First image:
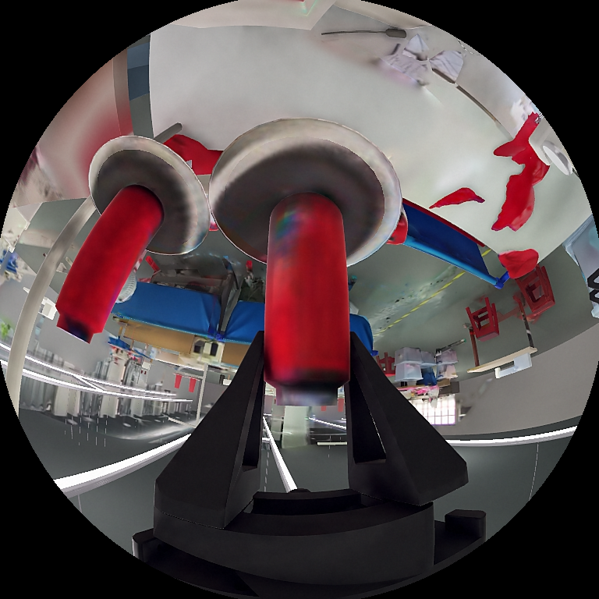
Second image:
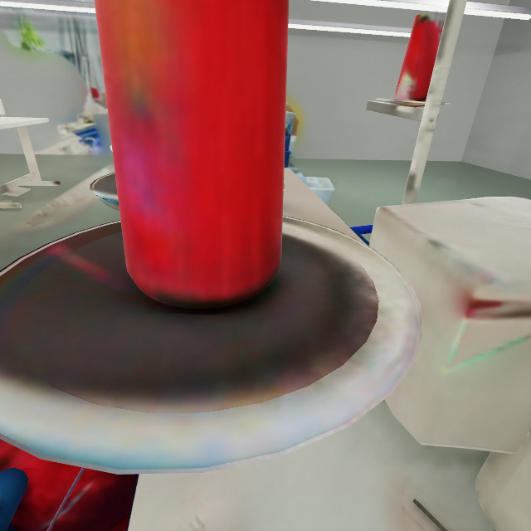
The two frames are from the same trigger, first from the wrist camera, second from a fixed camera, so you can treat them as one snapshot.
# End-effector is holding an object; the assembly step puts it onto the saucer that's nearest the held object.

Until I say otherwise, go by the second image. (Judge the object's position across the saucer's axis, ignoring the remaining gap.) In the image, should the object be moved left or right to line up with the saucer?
Right
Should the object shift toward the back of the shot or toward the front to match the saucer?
Toward the back
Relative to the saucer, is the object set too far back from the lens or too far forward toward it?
Too far forward toward the lens, 3 mm.
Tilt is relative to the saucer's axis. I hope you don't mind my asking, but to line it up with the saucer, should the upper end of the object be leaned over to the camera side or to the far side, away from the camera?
Far side
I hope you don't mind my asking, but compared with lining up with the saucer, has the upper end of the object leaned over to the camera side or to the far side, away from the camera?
Camera side
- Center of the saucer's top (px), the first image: x=303, y=214
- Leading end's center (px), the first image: x=306, y=219
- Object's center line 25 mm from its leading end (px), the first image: x=306, y=246
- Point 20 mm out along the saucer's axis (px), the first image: x=300, y=233
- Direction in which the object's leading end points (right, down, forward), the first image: [0.01, -0.88, 0.48]
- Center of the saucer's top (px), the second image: x=209, y=272
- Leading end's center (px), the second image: x=207, y=265
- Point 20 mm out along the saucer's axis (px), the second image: x=207, y=215
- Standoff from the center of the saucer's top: 4 mm
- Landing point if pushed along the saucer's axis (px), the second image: x=207, y=276
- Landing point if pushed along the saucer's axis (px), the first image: x=306, y=215
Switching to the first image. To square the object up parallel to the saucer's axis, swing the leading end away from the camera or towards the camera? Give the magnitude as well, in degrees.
0°
